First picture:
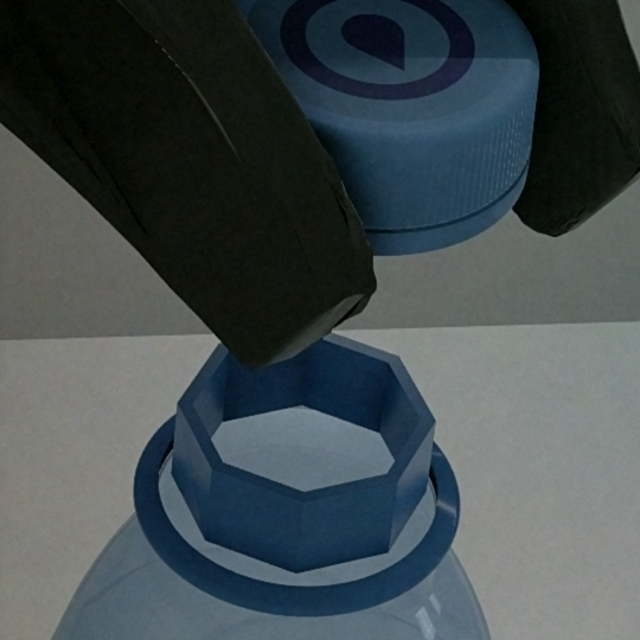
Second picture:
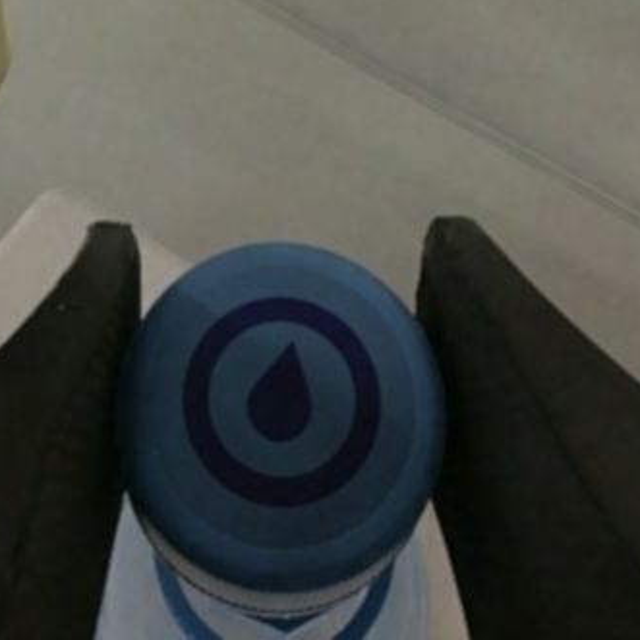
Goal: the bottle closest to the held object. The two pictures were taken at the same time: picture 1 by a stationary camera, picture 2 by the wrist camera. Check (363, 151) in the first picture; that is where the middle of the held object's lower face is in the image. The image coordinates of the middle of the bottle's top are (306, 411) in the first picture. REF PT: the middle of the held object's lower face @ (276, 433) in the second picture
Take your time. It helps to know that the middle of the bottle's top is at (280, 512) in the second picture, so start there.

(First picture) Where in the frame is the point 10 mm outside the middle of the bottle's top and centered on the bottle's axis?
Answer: (315, 337)

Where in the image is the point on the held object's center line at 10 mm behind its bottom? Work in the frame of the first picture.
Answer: (374, 67)

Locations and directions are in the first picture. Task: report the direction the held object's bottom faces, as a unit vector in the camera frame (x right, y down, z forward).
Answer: [-0.16, 0.77, 0.62]

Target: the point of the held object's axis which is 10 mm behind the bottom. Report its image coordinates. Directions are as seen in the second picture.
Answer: (280, 405)

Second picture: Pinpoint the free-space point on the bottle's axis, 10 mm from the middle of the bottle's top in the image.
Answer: (286, 494)

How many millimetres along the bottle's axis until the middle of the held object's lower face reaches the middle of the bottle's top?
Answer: 33.1 mm

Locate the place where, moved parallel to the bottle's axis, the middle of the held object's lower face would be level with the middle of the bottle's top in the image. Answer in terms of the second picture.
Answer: (258, 504)

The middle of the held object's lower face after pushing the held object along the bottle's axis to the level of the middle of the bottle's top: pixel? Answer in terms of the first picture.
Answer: (333, 404)

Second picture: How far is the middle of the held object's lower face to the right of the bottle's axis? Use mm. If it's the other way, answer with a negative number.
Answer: -2.8

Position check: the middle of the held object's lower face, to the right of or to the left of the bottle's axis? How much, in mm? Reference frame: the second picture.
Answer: 2.8 mm left

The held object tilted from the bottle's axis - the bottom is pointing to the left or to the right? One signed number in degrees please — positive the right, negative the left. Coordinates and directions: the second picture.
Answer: 2

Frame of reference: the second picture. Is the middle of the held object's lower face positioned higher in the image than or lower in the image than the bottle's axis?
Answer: higher
